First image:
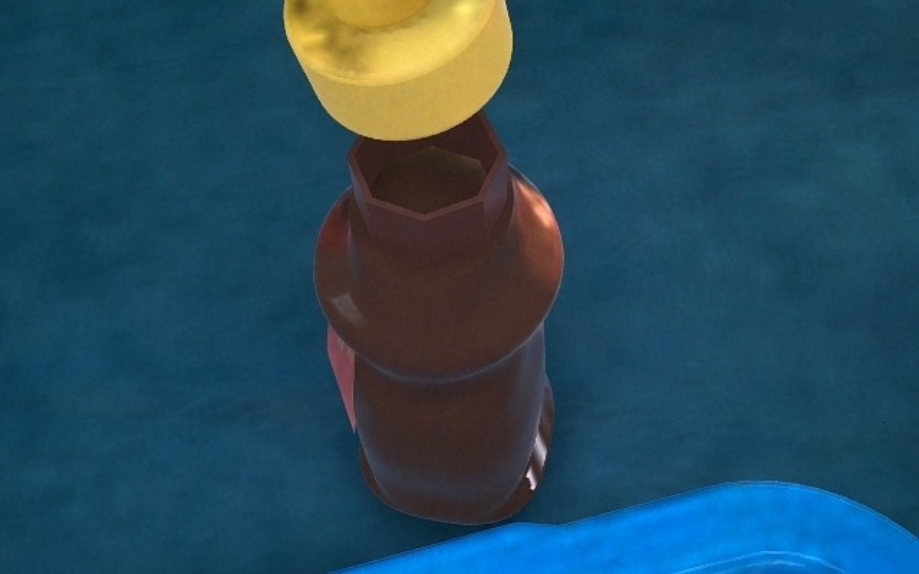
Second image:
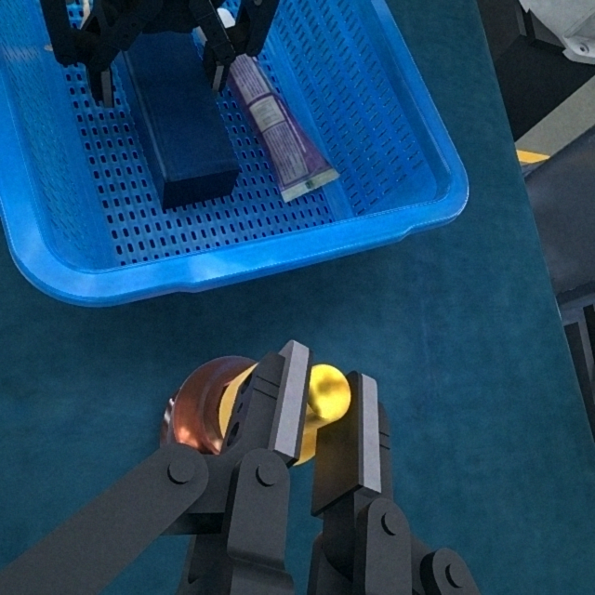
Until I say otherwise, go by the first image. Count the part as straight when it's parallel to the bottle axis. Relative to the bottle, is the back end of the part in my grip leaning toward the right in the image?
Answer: No

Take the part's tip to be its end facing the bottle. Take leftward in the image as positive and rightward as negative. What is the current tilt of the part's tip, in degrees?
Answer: -9°

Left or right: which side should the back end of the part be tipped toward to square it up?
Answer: Right

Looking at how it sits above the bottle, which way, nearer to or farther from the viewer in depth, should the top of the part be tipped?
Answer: Away from the viewer

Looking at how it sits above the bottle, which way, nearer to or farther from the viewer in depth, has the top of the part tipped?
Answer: Toward the viewer

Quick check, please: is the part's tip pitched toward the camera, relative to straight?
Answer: No

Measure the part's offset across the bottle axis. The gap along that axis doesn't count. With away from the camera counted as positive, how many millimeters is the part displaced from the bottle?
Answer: 5.7 mm
